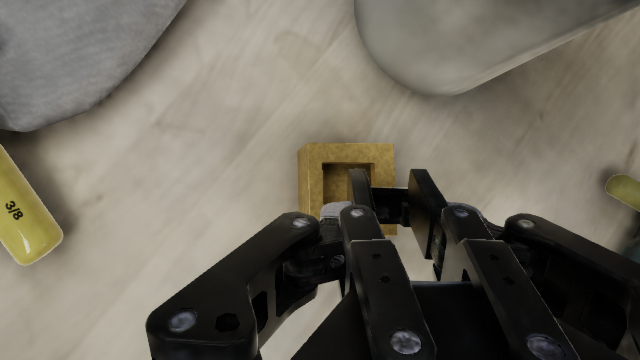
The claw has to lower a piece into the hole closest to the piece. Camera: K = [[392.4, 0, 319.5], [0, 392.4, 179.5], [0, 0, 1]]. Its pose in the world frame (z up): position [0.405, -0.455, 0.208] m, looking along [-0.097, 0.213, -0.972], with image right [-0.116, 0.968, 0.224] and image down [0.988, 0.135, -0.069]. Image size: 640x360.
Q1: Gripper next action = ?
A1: Swing the piece's tail end 10° toward the top of the picture and 13° to the far side, pivoting on its leading end. Move the piece 0.012 m toward the top of the picture and 0.010 m to the near side. Then slide it straight in.
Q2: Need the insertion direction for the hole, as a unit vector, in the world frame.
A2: [0.00, 0.00, -1.00]
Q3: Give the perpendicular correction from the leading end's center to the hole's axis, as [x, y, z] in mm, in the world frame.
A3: [-9.1, -12.2, 0.0]
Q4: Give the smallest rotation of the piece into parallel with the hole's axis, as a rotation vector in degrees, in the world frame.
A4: [-10, -12, 0]
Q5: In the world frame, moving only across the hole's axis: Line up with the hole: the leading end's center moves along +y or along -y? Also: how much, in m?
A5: 0.012 m -y
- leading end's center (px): (382, 205)
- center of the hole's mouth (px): (349, 183)
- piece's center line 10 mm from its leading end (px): (386, 209)
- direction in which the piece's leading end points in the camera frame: [-0.02, -0.12, 0.99]
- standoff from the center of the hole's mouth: 0.014 m
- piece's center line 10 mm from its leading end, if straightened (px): (391, 205)
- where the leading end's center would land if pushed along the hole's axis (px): (371, 205)
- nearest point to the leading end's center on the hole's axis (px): (359, 181)
